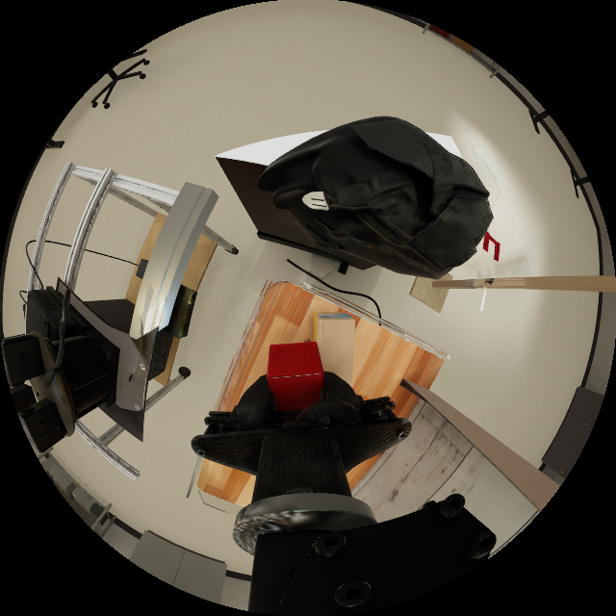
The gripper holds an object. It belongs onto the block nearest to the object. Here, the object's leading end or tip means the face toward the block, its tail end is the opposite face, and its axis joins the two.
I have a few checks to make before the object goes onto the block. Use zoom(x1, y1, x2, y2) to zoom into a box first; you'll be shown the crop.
zoom(210, 270, 400, 460)
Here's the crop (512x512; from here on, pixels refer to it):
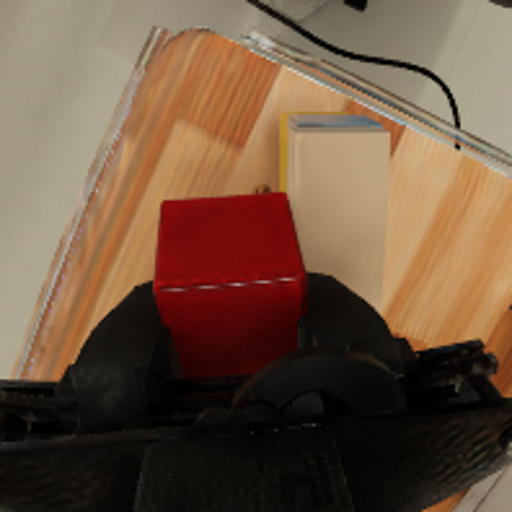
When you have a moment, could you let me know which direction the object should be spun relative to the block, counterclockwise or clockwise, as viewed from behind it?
Clockwise
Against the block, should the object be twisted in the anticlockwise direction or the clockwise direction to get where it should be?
clockwise
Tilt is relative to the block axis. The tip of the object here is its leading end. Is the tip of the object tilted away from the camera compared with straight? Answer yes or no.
no
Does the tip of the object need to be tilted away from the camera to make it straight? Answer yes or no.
yes
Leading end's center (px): (234,285)
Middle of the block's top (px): (340,231)
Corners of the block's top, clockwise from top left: (294,132), (391,131), (381,318), (290,323)
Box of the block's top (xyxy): [290, 131, 391, 323]
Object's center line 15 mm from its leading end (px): (237,327)
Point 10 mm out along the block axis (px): (347,241)
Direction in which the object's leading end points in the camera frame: [-0.08, -0.45, 0.89]
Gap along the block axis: 21.1 mm
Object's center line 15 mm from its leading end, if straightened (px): (235,308)
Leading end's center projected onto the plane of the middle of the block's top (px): (233,258)
